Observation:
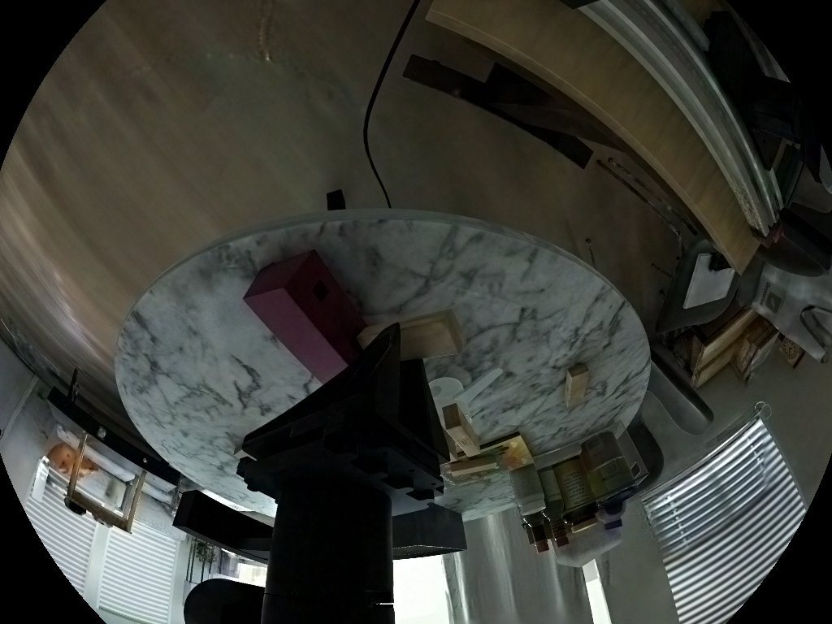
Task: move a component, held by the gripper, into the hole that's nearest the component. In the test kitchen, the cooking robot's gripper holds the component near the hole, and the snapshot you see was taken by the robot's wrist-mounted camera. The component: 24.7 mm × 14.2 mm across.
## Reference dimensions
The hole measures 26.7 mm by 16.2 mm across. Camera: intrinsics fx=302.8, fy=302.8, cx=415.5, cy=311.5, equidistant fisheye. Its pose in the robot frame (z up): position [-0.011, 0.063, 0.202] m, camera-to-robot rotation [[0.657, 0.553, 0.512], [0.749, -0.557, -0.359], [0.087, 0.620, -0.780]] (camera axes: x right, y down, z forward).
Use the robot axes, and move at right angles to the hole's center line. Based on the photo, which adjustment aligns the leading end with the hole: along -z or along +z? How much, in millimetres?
-z, 0.2 mm
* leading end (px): (368, 345)

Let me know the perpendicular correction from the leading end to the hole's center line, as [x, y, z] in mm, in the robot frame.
[0.0, 0.1, -0.2]

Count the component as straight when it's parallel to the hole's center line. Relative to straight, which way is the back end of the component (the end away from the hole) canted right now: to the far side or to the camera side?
Camera side

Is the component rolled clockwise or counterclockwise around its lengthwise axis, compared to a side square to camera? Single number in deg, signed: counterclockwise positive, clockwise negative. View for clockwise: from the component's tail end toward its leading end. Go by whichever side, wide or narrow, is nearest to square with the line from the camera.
30
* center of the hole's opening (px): (362, 345)
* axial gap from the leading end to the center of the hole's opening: 5.8 mm

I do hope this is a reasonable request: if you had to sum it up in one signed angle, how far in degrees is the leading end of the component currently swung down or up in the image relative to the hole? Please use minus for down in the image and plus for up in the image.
-4°

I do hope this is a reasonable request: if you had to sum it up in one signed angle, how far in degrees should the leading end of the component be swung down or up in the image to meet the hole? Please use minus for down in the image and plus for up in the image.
+4°

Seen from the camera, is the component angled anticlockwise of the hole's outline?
No

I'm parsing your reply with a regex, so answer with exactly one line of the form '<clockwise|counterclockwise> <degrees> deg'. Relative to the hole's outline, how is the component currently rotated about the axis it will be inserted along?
clockwise 15 deg
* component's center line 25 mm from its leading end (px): (393, 341)
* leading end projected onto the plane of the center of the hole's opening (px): (362, 345)
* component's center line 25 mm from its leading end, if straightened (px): (396, 344)
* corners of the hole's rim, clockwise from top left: (357, 326), (374, 348), (367, 364), (349, 342)

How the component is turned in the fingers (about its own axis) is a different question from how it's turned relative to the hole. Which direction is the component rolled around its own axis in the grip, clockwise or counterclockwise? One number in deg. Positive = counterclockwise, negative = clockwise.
-13

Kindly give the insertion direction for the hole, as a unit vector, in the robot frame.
[-0.29, -0.88, -0.37]
